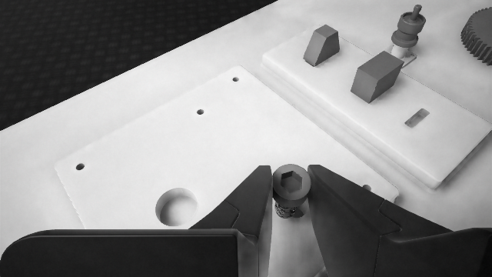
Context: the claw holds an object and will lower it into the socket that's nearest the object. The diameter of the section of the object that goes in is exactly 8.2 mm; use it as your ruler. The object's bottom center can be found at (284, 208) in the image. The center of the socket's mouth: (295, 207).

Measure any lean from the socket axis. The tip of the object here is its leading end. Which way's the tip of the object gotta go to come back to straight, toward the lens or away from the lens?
Toward

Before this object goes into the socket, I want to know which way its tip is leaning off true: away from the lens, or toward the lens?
Away from the lens

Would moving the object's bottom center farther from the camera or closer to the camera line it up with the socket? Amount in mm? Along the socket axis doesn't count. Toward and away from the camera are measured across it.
farther, 3 mm

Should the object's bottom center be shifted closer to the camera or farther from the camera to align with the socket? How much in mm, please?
farther, 3 mm
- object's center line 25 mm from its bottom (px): (290, 184)
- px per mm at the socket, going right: 2.5
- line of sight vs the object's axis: 18°
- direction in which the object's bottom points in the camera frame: [0.03, 0.51, 0.86]
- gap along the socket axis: 2 mm
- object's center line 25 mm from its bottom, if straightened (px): (290, 176)
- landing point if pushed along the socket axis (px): (284, 210)
